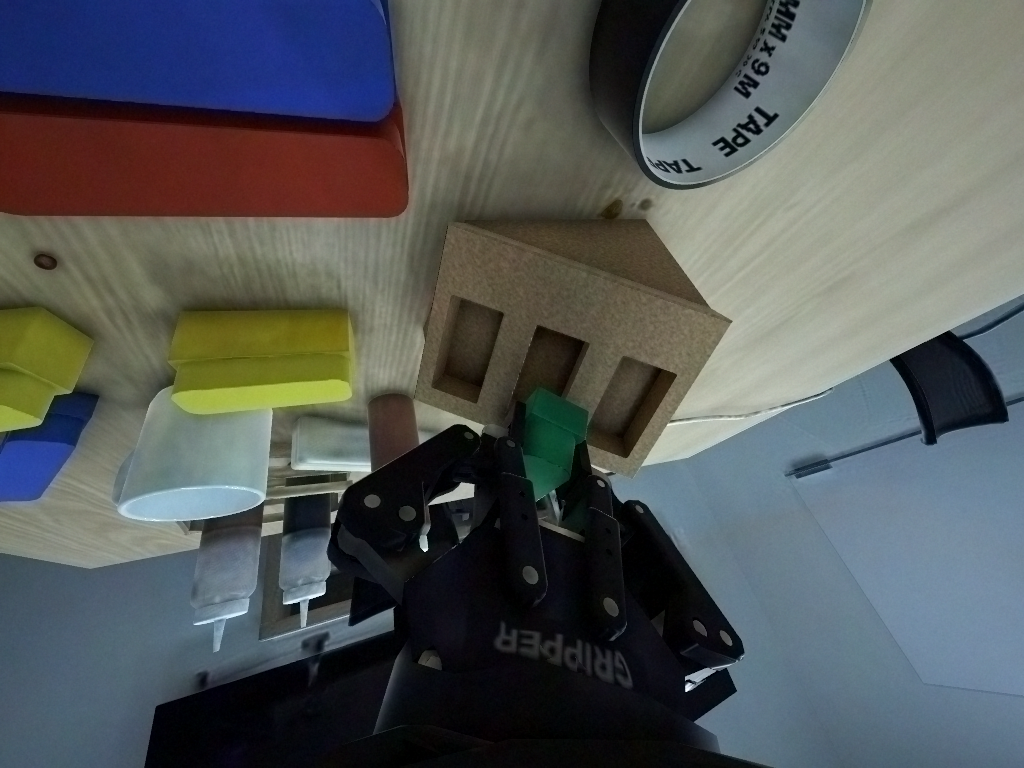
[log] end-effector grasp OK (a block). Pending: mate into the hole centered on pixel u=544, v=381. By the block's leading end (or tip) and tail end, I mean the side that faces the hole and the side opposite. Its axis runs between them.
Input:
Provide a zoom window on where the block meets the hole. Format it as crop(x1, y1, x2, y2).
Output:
crop(450, 290, 710, 550)
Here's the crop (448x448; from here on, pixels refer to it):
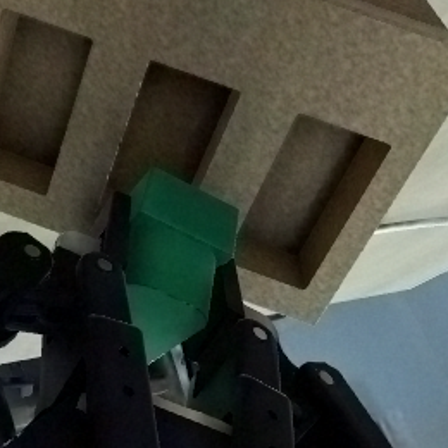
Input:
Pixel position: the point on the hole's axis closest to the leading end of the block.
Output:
(159, 174)
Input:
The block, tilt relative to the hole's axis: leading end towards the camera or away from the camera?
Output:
towards
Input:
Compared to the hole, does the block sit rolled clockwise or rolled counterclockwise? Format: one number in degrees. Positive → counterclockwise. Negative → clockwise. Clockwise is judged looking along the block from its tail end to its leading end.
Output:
-11
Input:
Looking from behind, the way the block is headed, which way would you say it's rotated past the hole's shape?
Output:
Clockwise.
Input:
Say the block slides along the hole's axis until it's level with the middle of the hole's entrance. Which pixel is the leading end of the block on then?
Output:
(155, 213)
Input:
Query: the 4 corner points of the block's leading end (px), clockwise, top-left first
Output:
(152, 164), (241, 208), (150, 288), (78, 254)
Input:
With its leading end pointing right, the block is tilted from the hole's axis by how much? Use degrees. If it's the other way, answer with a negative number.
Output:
+2
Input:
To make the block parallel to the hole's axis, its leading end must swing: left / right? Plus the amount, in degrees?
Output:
2° left
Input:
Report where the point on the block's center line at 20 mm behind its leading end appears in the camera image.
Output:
(139, 282)
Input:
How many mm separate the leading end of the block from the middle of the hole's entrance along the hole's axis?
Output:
14 mm
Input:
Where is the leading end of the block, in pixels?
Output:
(151, 234)
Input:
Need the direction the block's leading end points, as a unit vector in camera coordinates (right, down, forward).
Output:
[0.24, -0.71, 0.66]
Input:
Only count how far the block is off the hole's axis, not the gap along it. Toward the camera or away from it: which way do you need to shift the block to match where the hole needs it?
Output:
Toward
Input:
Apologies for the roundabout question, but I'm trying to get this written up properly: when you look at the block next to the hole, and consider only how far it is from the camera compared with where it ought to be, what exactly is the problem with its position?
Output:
It's too far from the camera
